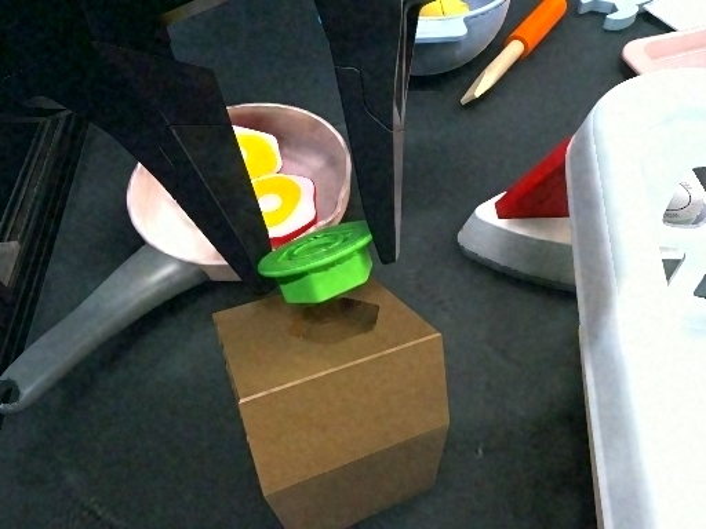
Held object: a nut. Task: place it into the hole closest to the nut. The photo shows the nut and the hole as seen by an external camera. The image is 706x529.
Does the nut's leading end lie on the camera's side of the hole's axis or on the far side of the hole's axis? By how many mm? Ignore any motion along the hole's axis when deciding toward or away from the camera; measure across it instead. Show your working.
Leading end at (330, 283), hole at (334, 319)
Gap along the axis ≈ 12.2 mm
Pushed straight in, it lands at (336, 321)
Its miss has a component of 2.6 px towards the camera
Scale that way ≈ 1.58 px/mm
Offset = 2.6 / 1.58 = 1.6 mm
Answer: camera's side, 1.6 mm
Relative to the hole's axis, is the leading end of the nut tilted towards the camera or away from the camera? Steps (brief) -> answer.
If it were straight, the nut would be seen about 67° from end-on
It's seen about 73° from end-on
Its rear end leans 73 - 67 = 6° away from the camera, so its leading end points towards the camera
Answer: towards
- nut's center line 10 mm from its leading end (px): (318, 251)
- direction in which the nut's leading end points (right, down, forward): [0.32, 0.91, 0.28]
